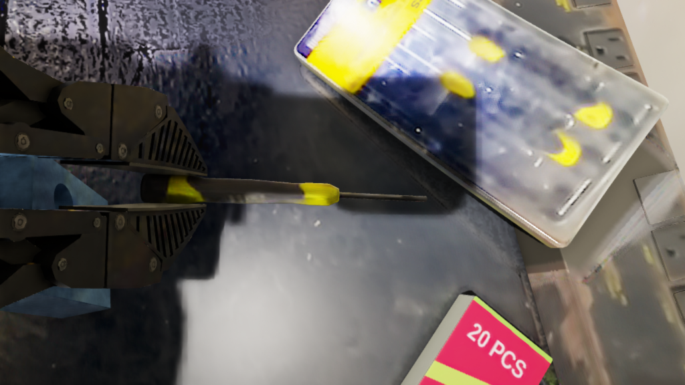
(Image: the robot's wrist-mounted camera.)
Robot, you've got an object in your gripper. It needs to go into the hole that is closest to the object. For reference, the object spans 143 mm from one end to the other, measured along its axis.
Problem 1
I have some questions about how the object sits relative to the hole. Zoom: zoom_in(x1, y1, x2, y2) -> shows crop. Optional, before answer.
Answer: zoom_in(30, 0, 340, 310)
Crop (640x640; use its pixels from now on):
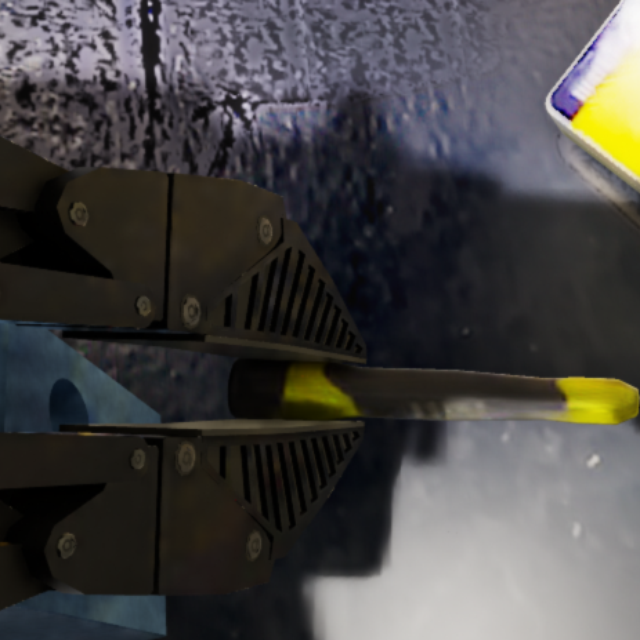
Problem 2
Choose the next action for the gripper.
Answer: Tilt the object's tail end 12.0° toward the top of the picture, pivoting on its leading end. Then slide it straight in.
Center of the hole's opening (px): [69, 416]
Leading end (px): [236, 387]
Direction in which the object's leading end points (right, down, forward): [-0.99, -0.04, -0.16]
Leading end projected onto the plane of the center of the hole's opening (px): [68, 414]
